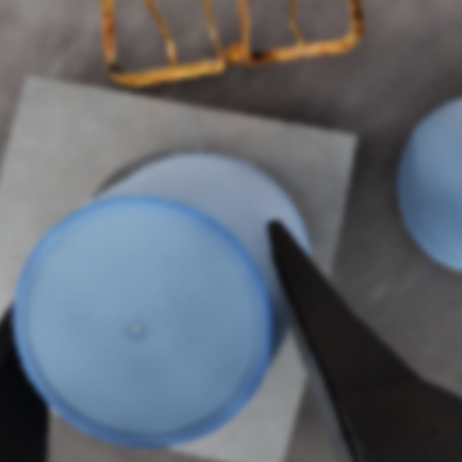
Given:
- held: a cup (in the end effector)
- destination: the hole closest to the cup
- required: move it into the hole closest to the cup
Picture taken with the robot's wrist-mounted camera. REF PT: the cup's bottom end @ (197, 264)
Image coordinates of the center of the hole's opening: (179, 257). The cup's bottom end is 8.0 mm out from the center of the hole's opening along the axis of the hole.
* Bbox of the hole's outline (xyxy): [73, 149, 290, 364]
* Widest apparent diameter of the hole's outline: 216 px
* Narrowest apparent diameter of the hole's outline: 214 px
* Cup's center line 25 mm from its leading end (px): (188, 273)
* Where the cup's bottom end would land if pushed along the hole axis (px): (200, 263)
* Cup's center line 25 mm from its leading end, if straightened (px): (188, 266)

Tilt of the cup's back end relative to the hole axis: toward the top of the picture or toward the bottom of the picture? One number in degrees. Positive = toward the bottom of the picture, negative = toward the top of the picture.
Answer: 5

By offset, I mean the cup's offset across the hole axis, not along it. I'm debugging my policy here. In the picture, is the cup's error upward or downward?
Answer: Downward

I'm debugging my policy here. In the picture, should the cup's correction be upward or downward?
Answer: Upward

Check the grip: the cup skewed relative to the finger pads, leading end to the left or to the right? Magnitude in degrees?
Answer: 0°
